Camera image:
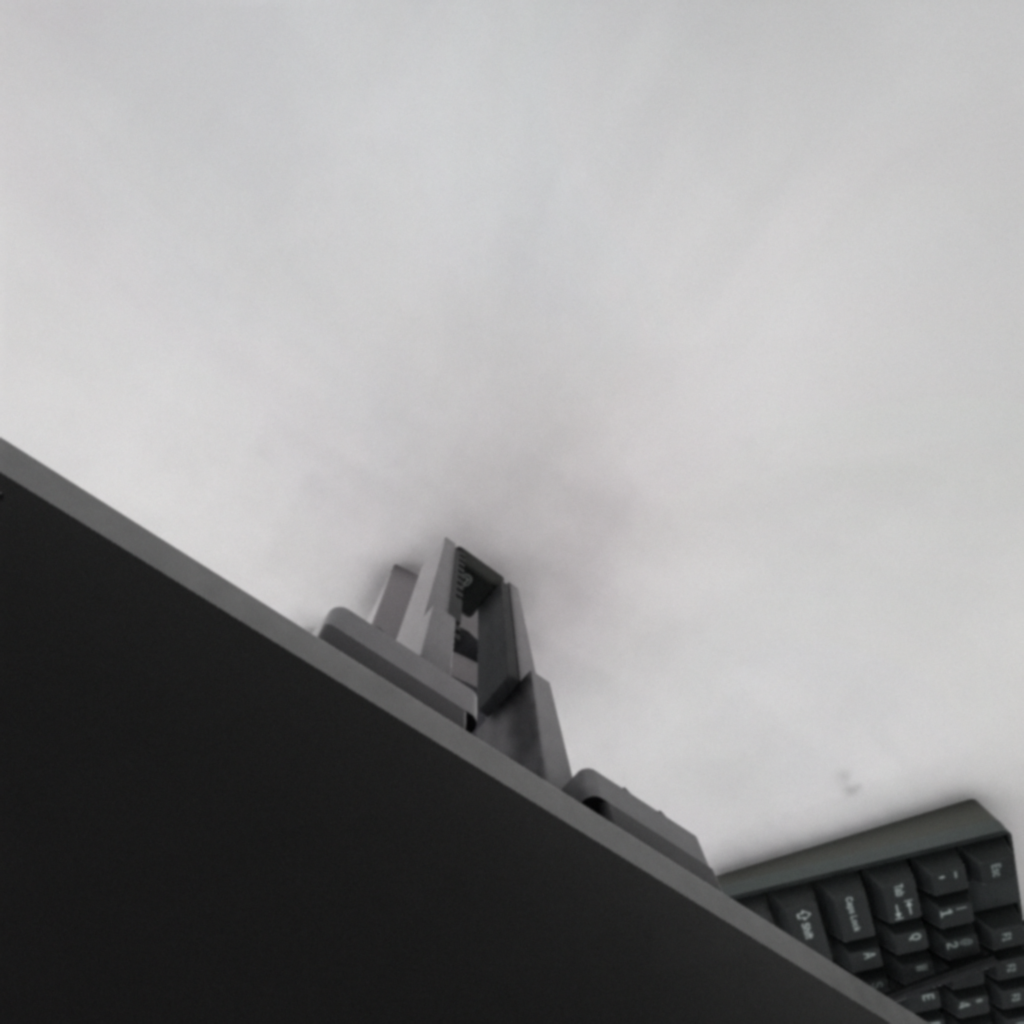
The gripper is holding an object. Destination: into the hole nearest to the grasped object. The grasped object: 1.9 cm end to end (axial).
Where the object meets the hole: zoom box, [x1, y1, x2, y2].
[310, 500, 510, 700]
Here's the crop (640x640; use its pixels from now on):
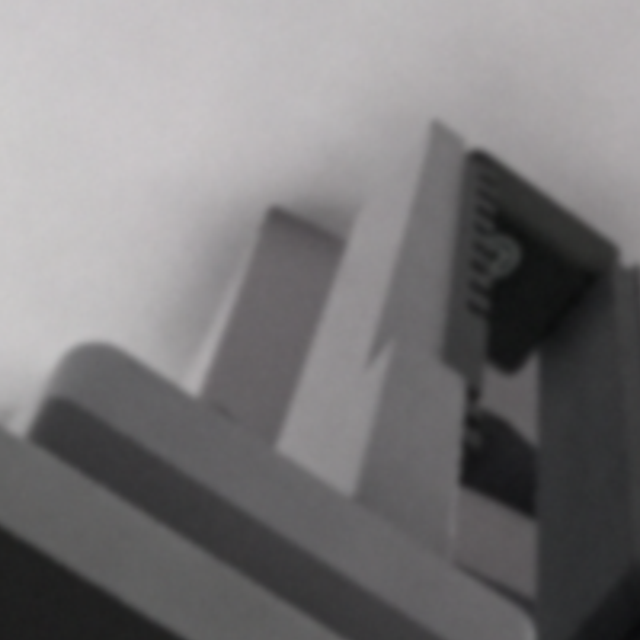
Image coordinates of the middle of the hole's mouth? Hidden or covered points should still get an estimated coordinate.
[474, 446]
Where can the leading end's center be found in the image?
[435, 337]
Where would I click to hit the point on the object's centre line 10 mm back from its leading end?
[496, 266]
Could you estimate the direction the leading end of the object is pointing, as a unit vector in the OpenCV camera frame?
[-0.63, 0.73, 0.28]
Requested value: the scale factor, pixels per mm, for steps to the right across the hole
9.7
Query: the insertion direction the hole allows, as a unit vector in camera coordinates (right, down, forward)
[-0.50, 0.83, 0.26]
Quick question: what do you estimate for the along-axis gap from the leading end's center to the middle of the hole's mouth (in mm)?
11.9
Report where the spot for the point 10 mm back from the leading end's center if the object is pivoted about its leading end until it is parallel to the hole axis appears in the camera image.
[483, 255]
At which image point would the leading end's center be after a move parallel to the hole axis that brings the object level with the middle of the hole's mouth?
[378, 431]
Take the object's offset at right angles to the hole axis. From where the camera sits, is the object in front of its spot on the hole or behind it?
in front
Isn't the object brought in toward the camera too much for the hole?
Yes
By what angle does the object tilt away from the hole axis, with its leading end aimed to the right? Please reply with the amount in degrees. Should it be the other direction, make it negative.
-10
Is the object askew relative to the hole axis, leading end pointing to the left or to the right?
left
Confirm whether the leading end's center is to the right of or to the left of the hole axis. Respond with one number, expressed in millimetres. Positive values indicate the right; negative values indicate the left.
-9.1
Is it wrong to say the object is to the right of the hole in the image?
Yes
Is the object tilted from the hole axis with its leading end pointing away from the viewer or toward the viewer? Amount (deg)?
2° away
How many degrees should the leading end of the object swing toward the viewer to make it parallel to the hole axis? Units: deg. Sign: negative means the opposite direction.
+2
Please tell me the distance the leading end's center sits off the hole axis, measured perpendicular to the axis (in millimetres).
11.9
